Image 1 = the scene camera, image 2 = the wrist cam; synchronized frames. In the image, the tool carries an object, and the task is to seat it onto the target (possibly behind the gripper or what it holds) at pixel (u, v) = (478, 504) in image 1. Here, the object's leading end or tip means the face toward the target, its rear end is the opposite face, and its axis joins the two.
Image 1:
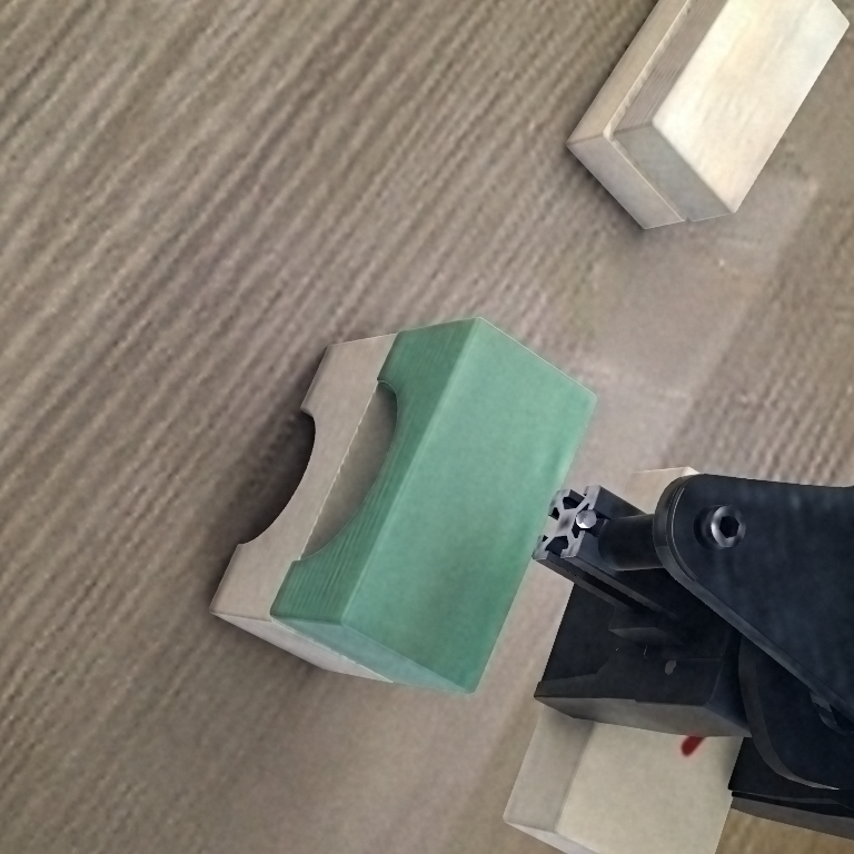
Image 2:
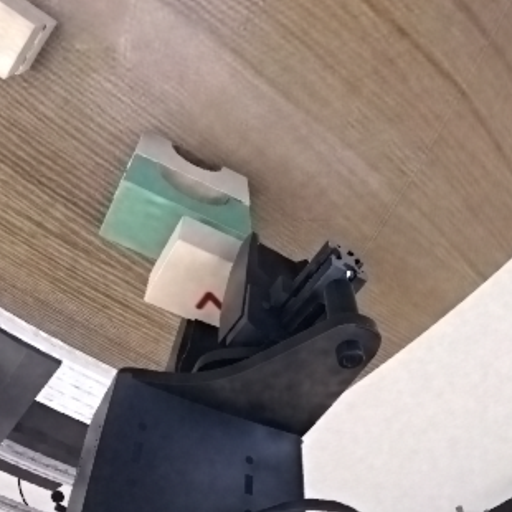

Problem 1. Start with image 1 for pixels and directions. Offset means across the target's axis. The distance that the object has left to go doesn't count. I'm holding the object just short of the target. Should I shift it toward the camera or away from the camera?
I should shift it toward the camera.
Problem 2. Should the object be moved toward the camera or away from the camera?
toward the camera
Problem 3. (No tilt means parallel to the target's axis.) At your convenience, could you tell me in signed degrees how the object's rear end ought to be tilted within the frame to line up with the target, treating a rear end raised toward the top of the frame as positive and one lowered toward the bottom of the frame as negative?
-2.9°
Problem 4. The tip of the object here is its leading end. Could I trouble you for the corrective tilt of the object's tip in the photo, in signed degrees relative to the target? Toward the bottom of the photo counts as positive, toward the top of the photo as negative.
-2.9°
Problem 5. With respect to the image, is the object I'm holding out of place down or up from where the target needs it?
down
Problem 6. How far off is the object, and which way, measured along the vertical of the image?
27 mm toward the bottom
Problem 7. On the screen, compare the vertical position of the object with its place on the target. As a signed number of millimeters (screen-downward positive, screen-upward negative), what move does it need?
-27 mm
